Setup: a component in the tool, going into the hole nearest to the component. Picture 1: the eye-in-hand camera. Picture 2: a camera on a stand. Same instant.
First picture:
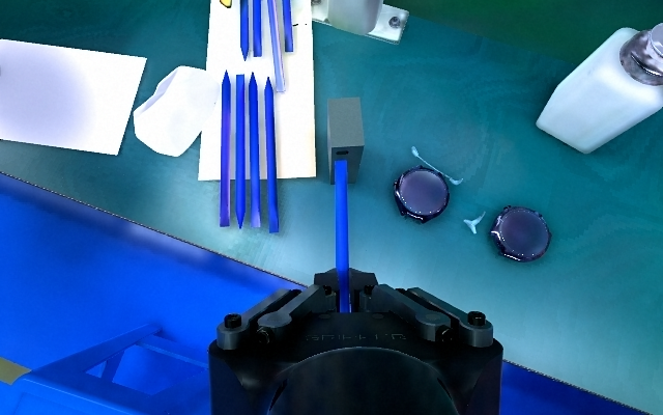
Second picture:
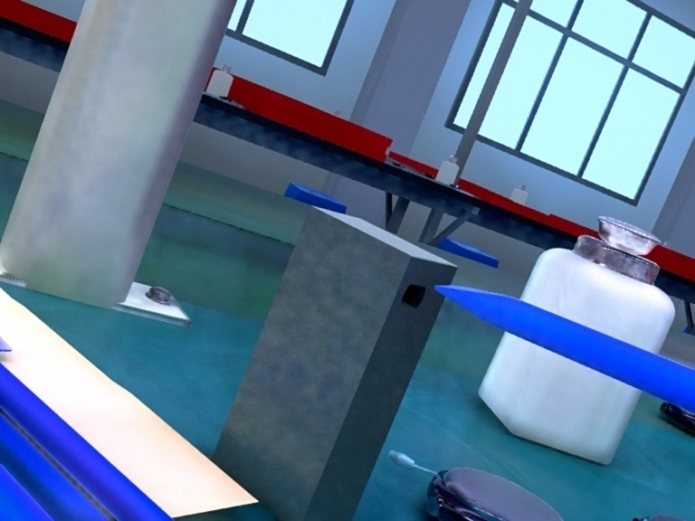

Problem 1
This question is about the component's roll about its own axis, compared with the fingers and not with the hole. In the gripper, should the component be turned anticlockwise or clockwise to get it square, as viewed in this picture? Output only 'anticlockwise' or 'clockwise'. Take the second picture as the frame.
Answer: clockwise
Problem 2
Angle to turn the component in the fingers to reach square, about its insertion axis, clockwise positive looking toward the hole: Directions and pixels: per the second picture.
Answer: +8.0°
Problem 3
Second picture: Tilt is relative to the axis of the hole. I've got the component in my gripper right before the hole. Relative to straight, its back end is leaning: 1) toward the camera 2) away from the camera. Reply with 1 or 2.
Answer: 1
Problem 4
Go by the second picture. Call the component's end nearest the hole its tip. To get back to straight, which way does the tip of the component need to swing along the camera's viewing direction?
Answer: Toward the camera
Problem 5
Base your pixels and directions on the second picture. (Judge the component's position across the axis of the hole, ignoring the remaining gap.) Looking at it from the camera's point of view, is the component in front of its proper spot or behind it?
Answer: front
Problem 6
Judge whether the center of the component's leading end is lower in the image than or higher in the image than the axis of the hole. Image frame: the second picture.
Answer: Higher
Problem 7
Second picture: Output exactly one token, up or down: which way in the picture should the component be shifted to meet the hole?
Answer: down
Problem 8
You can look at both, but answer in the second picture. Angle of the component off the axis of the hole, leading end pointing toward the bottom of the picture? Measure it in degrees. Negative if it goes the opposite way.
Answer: 3.6
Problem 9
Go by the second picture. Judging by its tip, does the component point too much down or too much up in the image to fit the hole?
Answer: down
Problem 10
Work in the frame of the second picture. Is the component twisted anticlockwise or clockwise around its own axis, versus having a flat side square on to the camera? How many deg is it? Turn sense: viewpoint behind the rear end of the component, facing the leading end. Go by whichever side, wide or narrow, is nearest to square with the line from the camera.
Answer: 14.4° anticlockwise
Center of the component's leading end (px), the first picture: (340, 160)
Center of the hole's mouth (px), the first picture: (342, 152)
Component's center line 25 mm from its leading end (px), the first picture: (341, 194)
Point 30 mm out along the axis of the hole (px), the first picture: (345, 192)
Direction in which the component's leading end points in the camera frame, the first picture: [0.00, -0.94, 0.33]
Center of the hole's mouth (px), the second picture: (413, 296)
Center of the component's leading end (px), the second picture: (443, 286)
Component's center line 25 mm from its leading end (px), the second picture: (523, 320)
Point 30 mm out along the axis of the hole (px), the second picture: (505, 345)
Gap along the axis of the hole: 8 mm
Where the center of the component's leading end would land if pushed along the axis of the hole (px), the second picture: (418, 273)
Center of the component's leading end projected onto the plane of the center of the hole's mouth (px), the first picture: (340, 149)
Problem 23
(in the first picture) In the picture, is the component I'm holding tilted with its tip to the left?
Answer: No
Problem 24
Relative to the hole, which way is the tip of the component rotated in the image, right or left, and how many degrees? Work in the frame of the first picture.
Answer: Right, 3.5 degrees
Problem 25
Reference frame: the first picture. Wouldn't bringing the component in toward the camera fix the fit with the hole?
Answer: No
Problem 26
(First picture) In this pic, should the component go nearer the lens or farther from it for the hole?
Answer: Farther
